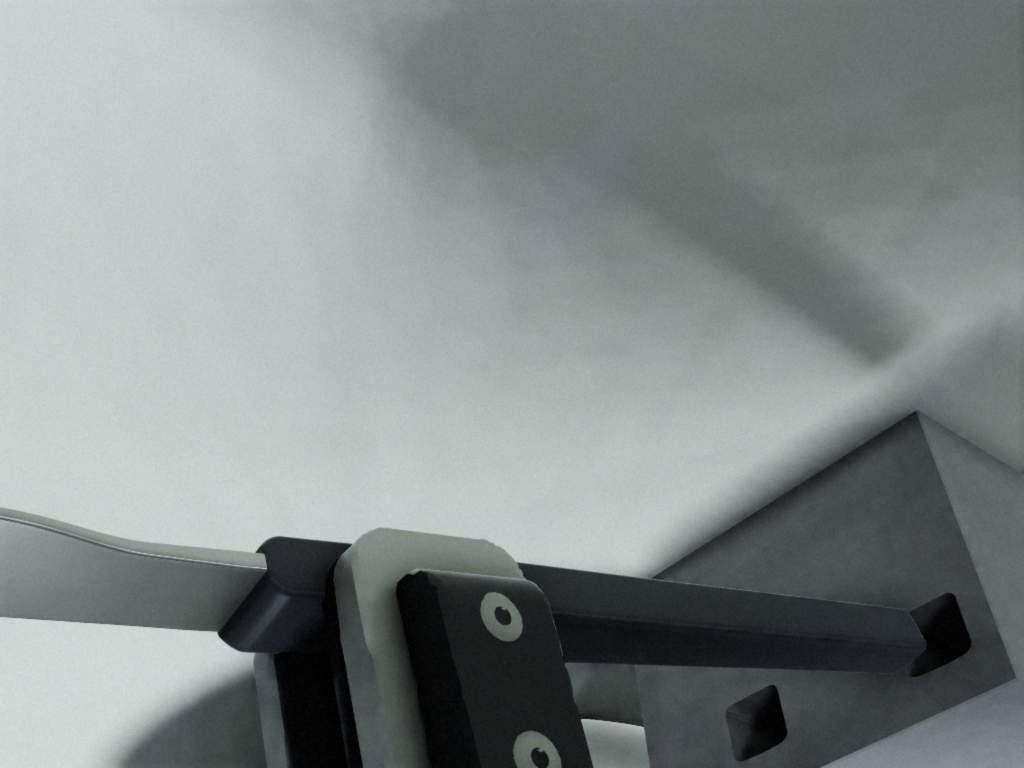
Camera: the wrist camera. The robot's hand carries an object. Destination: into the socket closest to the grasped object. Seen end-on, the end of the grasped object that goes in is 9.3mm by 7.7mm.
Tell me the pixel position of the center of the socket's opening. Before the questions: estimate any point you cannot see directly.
(930, 635)

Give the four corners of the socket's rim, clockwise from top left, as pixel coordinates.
(889, 622), (952, 589), (974, 650), (908, 682)

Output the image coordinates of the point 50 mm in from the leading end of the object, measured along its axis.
(681, 625)

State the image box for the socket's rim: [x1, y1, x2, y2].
[889, 589, 974, 682]

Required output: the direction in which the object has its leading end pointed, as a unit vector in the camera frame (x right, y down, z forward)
[0.78, 0.18, 0.60]

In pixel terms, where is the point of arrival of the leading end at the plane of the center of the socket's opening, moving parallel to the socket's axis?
(922, 652)

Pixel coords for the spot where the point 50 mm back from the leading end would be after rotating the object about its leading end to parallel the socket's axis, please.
(681, 547)

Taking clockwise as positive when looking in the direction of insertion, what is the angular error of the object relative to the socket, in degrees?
-7.0°

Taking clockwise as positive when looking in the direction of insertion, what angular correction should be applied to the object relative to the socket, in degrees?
7.0°

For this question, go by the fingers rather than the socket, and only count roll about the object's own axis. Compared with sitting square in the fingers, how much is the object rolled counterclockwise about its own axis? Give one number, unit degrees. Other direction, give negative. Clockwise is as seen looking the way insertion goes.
5.8

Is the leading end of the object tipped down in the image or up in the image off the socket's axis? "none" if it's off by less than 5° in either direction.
Up

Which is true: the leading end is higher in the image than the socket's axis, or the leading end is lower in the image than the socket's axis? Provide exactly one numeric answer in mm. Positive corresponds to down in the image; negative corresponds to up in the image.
3

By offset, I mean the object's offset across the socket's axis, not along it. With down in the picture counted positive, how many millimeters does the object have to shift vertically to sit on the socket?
-3 mm

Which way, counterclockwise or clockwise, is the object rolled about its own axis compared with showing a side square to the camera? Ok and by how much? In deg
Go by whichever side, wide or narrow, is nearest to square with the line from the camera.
Counterclockwise, 35.4°

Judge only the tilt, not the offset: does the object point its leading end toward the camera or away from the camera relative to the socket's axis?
Away

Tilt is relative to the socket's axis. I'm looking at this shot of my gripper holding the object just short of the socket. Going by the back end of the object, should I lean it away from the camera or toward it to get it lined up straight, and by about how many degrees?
Away from the camera, 5.7°

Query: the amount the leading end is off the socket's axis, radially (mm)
3 mm
